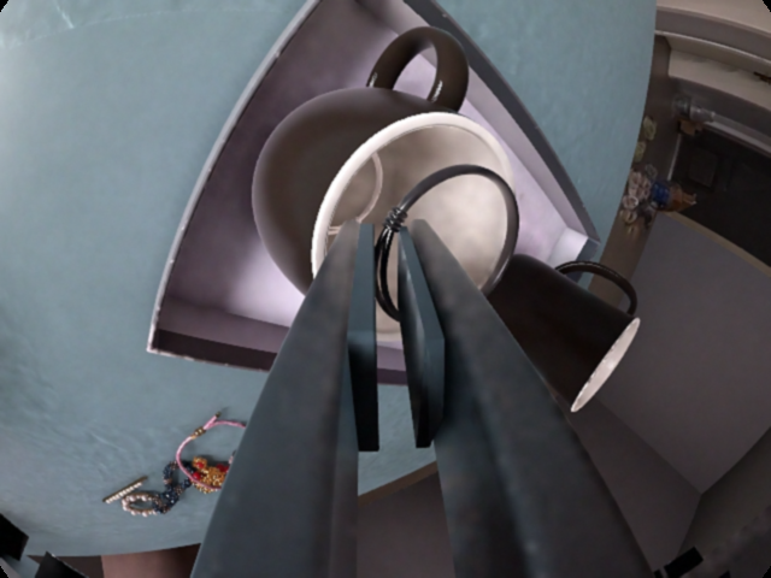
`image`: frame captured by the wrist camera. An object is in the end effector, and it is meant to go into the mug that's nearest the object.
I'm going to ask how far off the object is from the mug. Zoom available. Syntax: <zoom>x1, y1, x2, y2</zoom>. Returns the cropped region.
<zoom>200, 0, 620, 420</zoom>
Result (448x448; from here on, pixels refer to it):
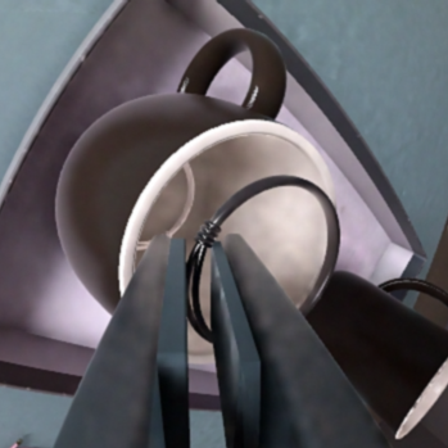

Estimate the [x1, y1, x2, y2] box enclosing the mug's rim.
[133, 134, 331, 357]

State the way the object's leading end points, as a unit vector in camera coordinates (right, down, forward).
[-0.48, -0.49, 0.72]

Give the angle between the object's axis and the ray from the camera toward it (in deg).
48°

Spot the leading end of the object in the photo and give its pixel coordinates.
[264, 268]

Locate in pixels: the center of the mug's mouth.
[250, 256]

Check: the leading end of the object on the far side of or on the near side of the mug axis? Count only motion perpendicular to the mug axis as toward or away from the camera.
near side

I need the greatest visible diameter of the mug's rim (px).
239 px

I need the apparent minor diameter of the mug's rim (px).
176 px

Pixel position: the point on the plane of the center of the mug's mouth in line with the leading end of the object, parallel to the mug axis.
[242, 253]

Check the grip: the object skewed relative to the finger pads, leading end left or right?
left
